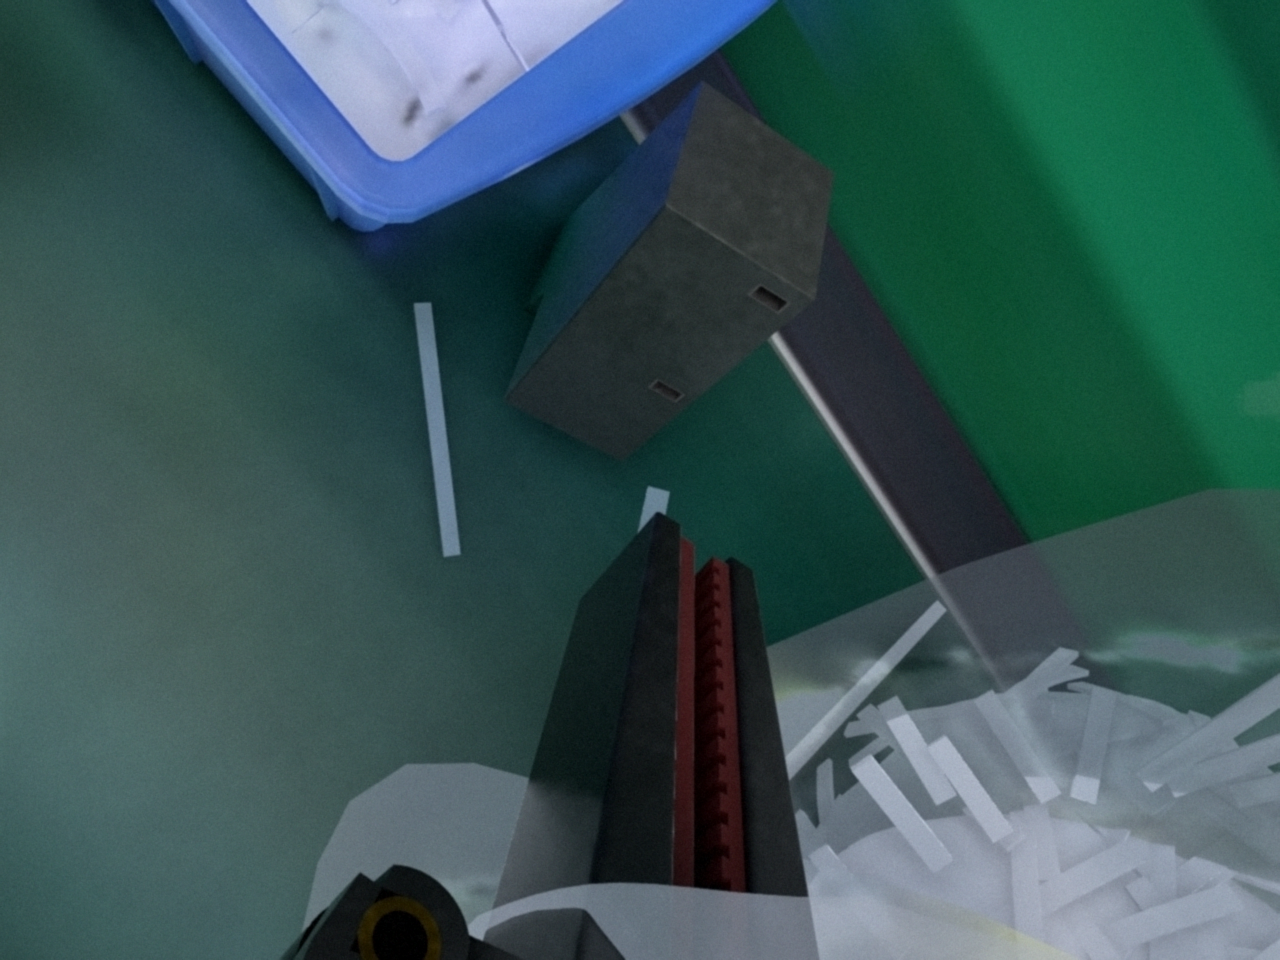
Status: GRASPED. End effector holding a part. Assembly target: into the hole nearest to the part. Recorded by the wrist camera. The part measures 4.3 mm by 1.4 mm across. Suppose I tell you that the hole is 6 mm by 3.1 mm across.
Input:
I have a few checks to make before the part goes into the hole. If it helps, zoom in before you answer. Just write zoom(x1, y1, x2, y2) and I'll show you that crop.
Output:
zoom(560, 340, 790, 570)
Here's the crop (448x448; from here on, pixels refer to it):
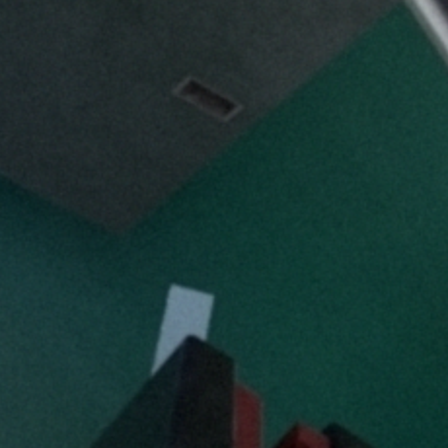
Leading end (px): [191, 295]
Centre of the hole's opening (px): [207, 99]
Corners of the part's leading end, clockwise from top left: [172, 284], [213, 295], [210, 305], [169, 294]
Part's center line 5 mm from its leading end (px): [184, 328]
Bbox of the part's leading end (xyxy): [169, 284, 213, 305]
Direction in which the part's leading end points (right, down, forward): [0.15, -0.64, 0.76]
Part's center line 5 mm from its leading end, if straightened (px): [181, 336]
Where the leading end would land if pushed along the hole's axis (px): [238, 104]
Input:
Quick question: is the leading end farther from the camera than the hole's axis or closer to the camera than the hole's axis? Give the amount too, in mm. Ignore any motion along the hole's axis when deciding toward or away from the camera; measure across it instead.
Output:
Closer, 0.4 mm
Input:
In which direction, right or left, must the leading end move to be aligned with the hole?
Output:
Left
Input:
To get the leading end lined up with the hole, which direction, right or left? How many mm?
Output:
Left, 3.4 mm
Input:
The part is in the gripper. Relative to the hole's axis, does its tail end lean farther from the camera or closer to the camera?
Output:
Closer
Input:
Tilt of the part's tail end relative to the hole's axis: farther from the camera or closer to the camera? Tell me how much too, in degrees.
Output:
Closer, 17 degrees
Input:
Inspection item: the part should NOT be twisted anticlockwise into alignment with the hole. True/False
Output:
True
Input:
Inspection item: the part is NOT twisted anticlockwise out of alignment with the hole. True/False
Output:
False
